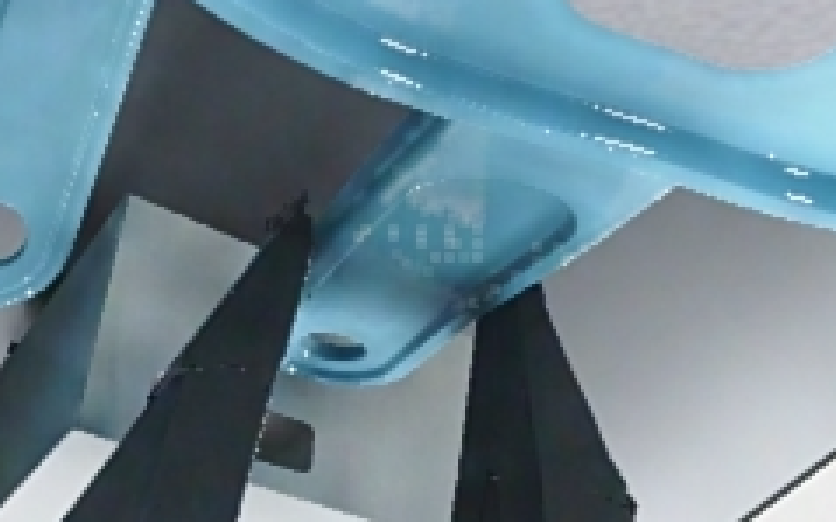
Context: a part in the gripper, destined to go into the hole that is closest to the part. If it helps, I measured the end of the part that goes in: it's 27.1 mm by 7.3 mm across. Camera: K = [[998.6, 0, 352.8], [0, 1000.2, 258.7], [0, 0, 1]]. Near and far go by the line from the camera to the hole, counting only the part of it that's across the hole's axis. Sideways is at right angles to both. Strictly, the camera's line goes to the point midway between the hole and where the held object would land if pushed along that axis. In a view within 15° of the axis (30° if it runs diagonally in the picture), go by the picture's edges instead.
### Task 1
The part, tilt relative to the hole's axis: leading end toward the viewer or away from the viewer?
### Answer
away
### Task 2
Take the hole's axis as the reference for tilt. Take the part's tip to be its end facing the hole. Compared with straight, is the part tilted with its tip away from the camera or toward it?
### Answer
It's tilted with its tip away from the camera.
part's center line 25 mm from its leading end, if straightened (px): (390, 290)
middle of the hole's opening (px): (234, 425)
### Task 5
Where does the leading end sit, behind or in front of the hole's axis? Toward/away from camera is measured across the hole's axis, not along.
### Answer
behind
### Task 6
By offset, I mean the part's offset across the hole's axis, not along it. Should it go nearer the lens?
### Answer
Yes
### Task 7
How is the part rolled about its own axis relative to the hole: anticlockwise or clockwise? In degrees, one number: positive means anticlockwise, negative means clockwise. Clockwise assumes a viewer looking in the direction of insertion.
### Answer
-0.8
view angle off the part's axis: 24.5°
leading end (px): (306, 362)
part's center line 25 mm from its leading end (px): (358, 315)
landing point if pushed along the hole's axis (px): (300, 368)
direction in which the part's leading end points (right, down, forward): [-0.35, 0.37, 0.86]
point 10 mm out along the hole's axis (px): (265, 398)
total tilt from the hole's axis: 18.2°
